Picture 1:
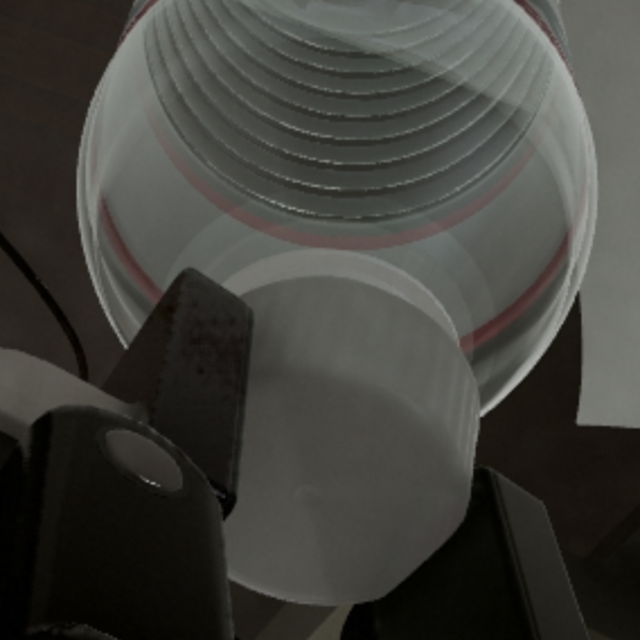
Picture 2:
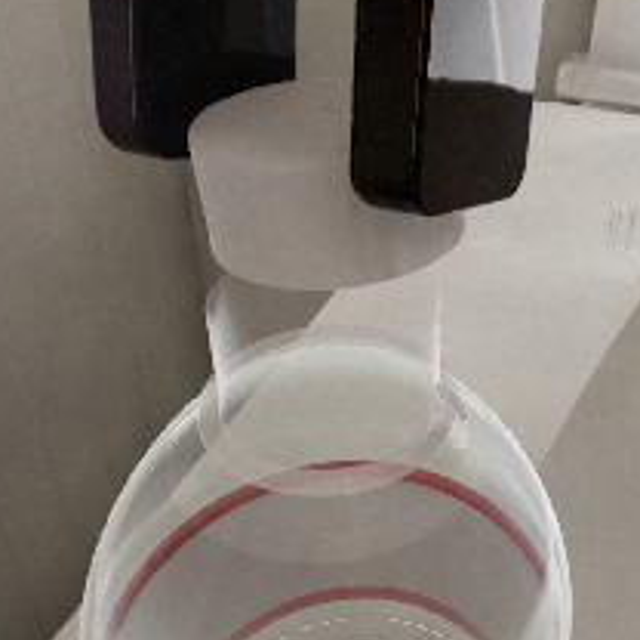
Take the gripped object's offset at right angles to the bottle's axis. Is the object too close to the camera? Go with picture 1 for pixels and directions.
Yes.
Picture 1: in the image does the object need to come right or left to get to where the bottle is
left
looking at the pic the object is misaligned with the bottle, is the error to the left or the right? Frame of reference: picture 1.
to the right
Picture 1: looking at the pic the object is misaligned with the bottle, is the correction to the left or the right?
to the left
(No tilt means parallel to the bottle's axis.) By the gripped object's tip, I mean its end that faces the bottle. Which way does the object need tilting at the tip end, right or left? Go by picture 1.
Left
